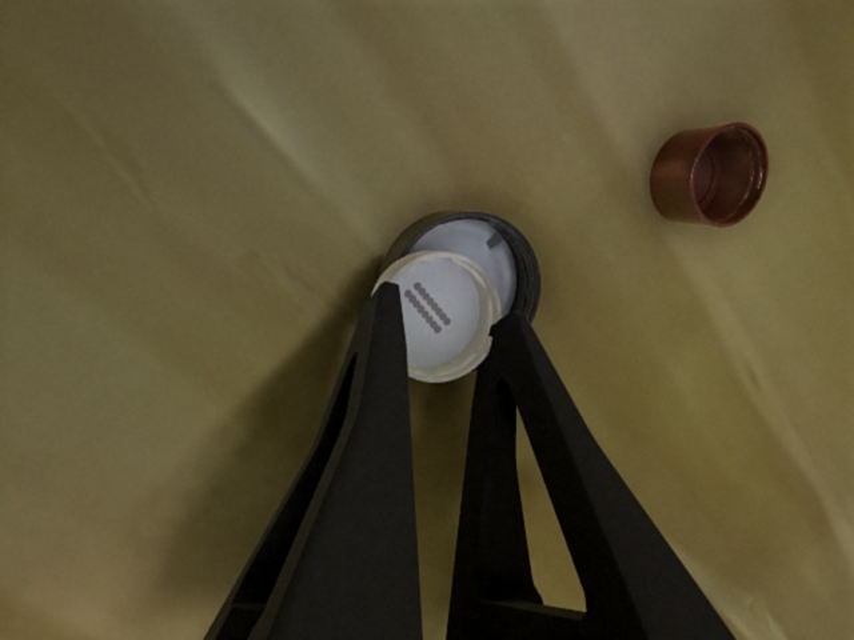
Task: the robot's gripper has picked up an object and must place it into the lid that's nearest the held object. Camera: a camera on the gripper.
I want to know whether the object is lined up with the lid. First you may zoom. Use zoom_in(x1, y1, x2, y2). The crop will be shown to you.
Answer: zoom_in(190, 100, 660, 570)
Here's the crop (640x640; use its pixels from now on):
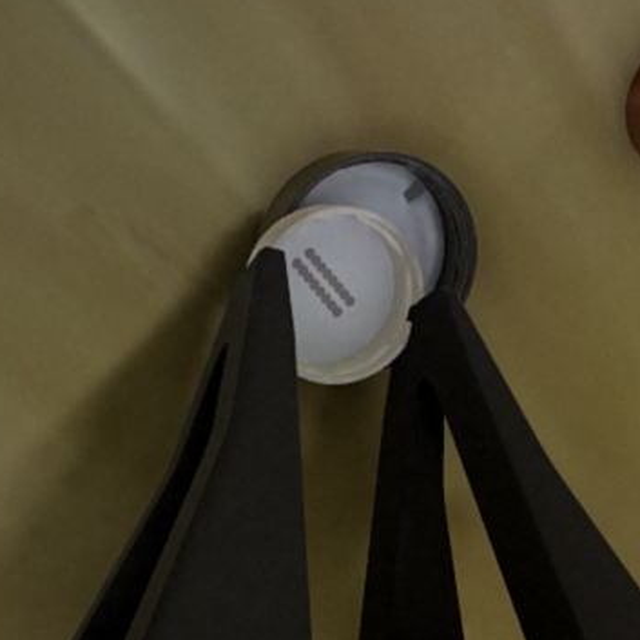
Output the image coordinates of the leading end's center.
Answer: (322, 287)
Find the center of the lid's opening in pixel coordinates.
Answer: (379, 266)
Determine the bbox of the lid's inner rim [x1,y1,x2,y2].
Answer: [276, 158, 472, 365]
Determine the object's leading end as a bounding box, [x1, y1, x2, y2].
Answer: [241, 204, 397, 366]
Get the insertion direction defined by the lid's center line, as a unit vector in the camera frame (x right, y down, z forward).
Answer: [-0.32, -0.26, 0.91]
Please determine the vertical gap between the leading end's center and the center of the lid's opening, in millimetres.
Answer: 4 mm
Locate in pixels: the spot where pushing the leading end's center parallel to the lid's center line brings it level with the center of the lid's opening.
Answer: (316, 282)
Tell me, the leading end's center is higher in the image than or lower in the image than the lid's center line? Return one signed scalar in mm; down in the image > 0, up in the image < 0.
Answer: 2
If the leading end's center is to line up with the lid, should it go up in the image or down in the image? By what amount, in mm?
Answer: up, 2 mm
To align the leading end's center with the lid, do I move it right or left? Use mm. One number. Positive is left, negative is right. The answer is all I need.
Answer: -13
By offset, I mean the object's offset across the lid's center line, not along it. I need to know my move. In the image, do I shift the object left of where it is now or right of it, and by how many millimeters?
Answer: Right of it, 13 mm
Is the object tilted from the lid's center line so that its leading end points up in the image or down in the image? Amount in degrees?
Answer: down, 5 degrees
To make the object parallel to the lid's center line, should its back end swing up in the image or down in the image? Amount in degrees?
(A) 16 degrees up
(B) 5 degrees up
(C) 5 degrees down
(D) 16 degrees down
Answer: C
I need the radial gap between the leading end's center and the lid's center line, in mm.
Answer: 13 mm
